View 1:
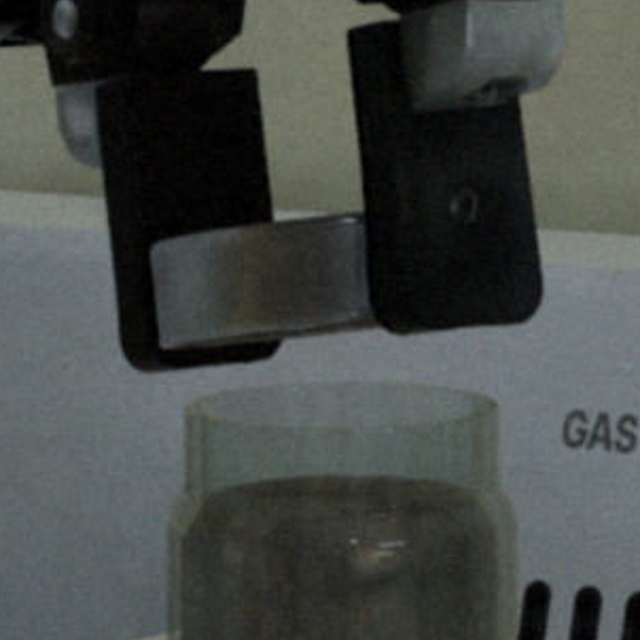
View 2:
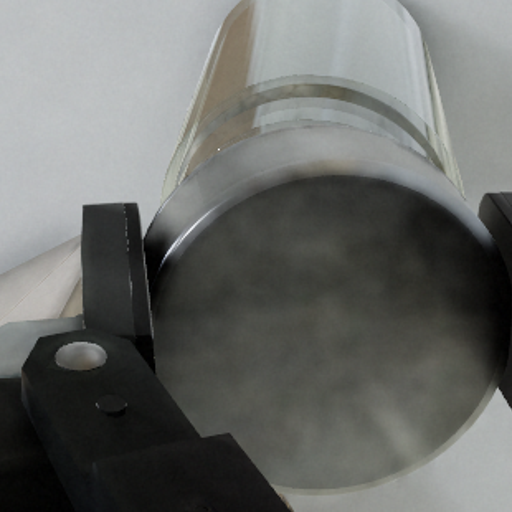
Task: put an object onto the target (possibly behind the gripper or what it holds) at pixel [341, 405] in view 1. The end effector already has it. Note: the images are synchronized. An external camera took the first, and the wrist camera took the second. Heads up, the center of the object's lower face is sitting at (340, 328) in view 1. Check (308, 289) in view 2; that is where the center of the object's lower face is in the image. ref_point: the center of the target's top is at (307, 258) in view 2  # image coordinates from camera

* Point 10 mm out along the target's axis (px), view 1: (341, 324)
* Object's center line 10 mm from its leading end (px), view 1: (331, 247)
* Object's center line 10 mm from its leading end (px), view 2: (323, 327)
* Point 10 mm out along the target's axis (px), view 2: (306, 290)
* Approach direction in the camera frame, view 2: [0.19, -0.29, 0.94]
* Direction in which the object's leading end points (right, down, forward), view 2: [-0.01, -0.32, 0.95]
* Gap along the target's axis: 9.4 mm
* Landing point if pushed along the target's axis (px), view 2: (309, 260)
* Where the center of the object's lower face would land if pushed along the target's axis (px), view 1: (340, 404)
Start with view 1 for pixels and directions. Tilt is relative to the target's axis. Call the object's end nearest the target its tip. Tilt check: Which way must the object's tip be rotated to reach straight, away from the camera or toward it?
The tip must be rotated 10° away from the camera.
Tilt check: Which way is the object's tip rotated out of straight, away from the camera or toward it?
The tip is rotated 10° toward the camera.
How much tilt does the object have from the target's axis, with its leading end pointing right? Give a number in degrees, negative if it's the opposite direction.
+6
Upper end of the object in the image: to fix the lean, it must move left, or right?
right
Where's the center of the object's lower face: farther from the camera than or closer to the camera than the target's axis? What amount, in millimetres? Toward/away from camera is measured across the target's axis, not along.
0.4 mm farther
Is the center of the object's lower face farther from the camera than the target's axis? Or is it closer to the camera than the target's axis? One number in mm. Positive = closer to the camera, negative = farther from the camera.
-0.4
